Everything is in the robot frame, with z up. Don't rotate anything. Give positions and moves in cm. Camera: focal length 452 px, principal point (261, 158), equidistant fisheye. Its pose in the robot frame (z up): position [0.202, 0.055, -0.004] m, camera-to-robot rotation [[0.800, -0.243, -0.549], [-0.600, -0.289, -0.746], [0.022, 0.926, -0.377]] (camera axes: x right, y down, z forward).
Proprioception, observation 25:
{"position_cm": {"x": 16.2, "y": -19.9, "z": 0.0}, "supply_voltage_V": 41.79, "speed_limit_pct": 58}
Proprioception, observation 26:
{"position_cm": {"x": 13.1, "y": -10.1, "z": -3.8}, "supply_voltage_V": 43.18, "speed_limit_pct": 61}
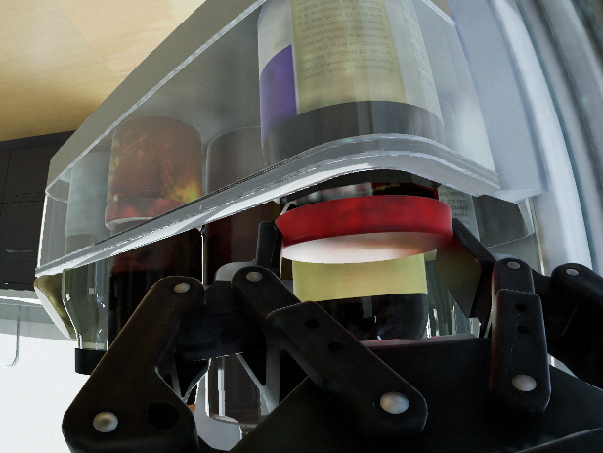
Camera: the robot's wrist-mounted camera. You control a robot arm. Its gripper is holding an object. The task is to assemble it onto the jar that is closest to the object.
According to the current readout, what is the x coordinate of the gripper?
13.1 cm
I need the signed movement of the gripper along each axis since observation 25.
{"x": -3.1, "y": 9.8, "z": -3.8}
